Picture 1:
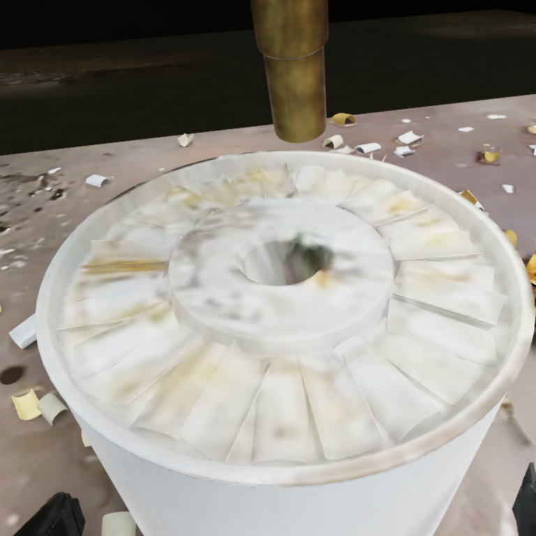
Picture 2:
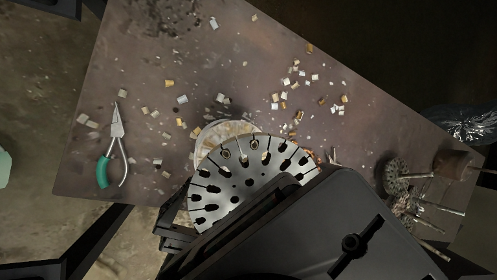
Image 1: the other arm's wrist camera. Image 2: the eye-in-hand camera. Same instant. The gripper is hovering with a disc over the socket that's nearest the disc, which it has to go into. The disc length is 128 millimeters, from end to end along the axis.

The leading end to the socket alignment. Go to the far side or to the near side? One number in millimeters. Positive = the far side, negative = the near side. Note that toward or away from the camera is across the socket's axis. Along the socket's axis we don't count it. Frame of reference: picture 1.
-7.8
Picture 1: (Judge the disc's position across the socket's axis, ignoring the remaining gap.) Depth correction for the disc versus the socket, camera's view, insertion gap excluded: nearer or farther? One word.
nearer
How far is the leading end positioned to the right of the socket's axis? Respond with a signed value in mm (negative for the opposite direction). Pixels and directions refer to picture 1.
6.1
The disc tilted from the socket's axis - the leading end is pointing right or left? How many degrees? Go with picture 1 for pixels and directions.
5° right
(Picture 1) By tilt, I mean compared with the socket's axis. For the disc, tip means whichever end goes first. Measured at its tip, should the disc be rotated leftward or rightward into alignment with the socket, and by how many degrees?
Leftward, 5°
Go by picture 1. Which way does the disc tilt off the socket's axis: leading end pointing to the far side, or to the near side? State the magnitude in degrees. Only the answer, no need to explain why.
12° to the far side
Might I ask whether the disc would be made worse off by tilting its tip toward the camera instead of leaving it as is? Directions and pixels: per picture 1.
No
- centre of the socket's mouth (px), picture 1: (279, 255)
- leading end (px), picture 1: (300, 127)
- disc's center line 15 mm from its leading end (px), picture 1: (295, 70)
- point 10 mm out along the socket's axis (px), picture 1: (278, 227)
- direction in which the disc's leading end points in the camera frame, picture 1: [0.13, 0.61, 0.78]
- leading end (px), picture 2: (246, 161)
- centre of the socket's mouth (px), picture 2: (235, 158)
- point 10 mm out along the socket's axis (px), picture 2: (236, 159)
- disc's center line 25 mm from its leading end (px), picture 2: (248, 169)
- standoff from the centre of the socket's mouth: 34.9 mm
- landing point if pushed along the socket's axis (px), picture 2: (240, 155)
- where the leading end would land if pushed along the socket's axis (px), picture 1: (299, 239)
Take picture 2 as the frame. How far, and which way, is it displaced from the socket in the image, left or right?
9.3 mm right
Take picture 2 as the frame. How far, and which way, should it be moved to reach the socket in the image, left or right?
9.3 mm left
